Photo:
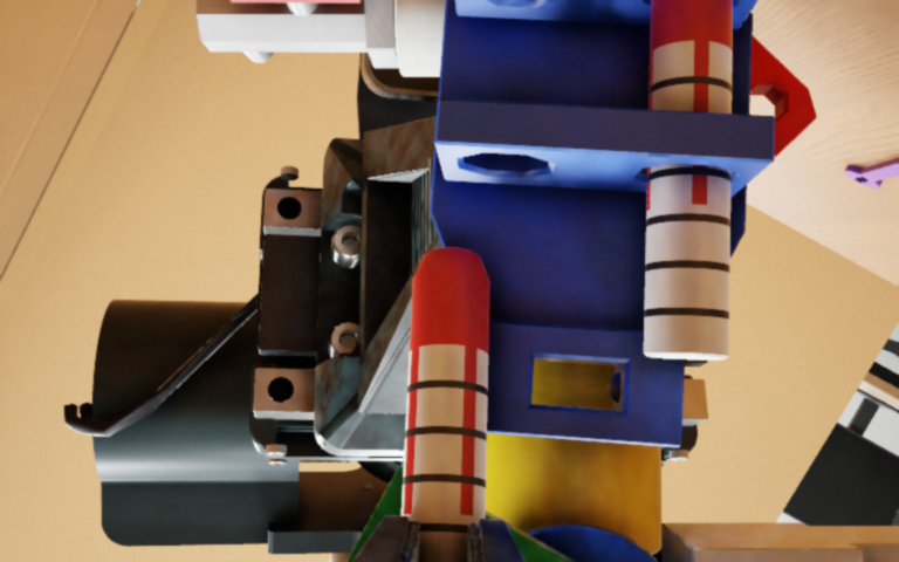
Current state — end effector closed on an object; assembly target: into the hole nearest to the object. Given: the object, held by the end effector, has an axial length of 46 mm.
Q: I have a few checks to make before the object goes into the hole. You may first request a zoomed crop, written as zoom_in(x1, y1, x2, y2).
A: zoom_in(230, 112, 680, 562)
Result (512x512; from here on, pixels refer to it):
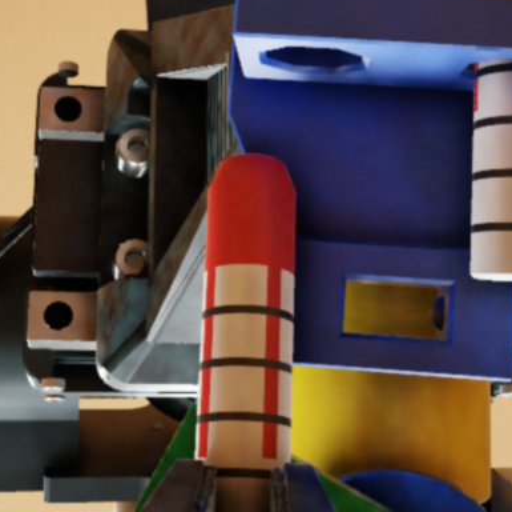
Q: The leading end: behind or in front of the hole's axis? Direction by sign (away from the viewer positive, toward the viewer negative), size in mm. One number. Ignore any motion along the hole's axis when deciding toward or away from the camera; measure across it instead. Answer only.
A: 6.0
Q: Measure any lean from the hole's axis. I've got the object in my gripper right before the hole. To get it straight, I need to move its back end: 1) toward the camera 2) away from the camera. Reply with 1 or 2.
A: 2
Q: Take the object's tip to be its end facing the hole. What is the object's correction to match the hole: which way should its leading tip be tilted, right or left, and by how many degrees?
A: Right, 2 degrees
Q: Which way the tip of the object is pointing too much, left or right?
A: It points too much to the left.
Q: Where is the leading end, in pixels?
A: [253, 164]
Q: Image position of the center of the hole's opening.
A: [313, 60]
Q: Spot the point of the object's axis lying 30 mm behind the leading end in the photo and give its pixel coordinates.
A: [242, 461]
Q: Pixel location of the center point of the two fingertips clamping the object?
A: [243, 510]
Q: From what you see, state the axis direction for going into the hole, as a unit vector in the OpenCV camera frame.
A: [0.06, -0.99, 0.11]
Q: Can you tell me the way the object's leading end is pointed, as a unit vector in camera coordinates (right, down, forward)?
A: [0.03, -0.94, 0.34]
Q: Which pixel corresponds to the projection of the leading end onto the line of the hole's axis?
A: [308, 158]
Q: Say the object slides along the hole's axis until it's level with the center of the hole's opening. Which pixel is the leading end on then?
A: [258, 70]
